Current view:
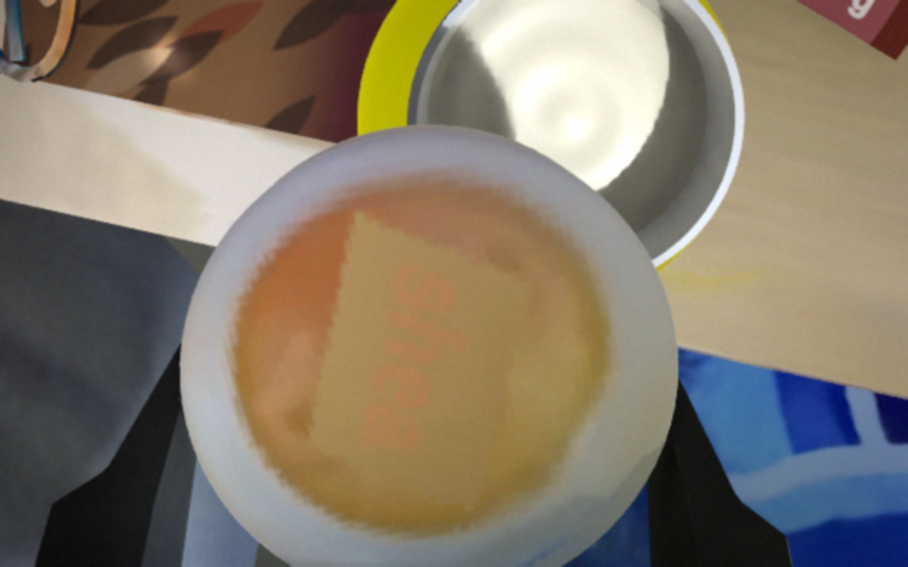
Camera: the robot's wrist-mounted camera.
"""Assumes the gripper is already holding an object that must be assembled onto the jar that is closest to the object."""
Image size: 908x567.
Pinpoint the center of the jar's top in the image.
(573, 129)

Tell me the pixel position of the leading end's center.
(430, 350)

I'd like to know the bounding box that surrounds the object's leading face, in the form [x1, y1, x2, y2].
[203, 125, 650, 549]

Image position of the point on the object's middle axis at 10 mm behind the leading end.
(431, 373)

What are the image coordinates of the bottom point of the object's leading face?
(431, 550)

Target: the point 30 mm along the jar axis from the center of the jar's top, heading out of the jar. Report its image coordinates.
(587, 149)

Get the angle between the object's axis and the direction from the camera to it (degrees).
19

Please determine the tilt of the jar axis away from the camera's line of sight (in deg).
7

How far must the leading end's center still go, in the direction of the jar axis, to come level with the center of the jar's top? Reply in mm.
Hard to tell from nearly end-on: about 24 to 41 mm. A look from the side would settle it.

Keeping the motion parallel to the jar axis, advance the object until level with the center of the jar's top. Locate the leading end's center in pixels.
(447, 284)

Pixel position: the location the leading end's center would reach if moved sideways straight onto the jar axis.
(591, 156)

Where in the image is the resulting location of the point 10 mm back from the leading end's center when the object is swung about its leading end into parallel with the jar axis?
(424, 374)

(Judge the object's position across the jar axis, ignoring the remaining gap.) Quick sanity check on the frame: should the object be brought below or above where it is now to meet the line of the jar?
Above

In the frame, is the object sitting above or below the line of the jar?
Below

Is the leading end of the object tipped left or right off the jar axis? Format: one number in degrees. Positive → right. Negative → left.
-6

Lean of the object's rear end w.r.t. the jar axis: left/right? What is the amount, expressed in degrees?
6° right

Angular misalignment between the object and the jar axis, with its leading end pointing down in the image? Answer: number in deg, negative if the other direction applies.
1

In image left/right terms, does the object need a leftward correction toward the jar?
No

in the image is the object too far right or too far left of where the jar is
too far left
